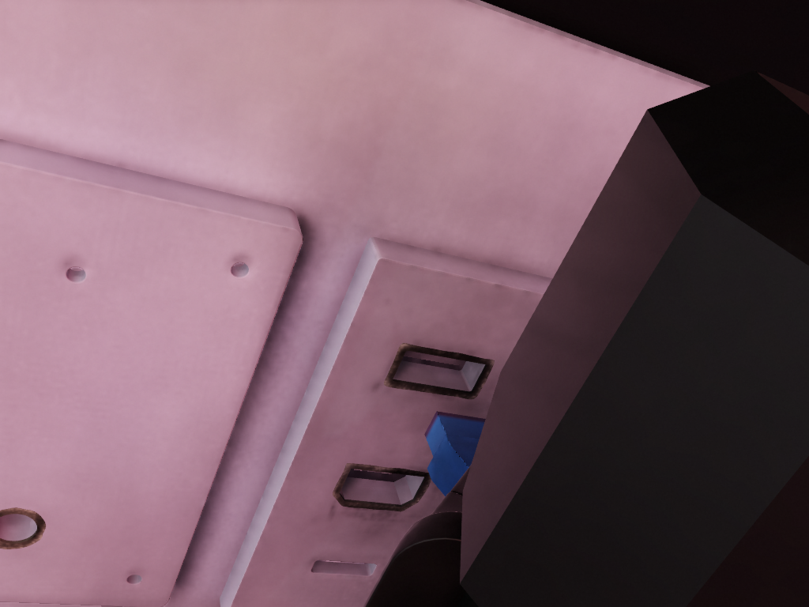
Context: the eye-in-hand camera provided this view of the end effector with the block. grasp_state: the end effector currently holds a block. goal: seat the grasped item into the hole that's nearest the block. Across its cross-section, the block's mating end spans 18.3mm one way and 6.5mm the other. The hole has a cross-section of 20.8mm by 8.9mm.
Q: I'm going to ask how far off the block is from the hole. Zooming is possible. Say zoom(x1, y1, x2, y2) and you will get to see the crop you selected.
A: zoom(310, 300, 530, 520)
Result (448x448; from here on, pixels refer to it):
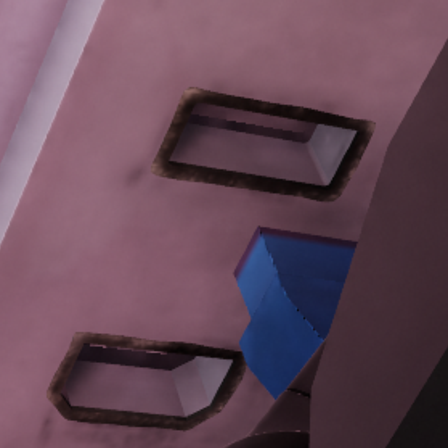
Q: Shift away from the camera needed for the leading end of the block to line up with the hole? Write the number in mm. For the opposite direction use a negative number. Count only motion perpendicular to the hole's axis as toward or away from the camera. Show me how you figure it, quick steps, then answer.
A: Leading end at (322, 261), hole at (265, 147)
Gap along the axis ≈ 17.4 mm
Pushed straight in, it lands at (275, 157)
Its miss has a component of 13.2 px farther from the camera
Scale that way ≈ 6.64 px/mm
Offset = 13.2 / 6.64 = 2.0 mm
Answer: -2.0
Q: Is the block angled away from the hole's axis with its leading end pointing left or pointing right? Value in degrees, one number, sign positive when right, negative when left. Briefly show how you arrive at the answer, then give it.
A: Leading end at (322, 261)
10 mm back along its center line: (353, 329)
If it were straight, that would be at (353, 329)
The difference has a component of 0.2 px left
At about 10.05 px/mm, that's 0.2 / 10.05 = 0.0 mm
Its rear end leans asin(0.0 / 10) = 0° that way
Answer: 0
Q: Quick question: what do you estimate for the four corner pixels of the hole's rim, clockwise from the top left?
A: (196, 100), (361, 130), (330, 191), (166, 164)
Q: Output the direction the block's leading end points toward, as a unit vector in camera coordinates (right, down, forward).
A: [-0.25, -0.56, 0.79]
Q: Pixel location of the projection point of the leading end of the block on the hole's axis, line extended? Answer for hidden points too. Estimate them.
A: (311, 251)
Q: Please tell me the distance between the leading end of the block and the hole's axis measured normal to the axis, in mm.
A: 2.1 mm
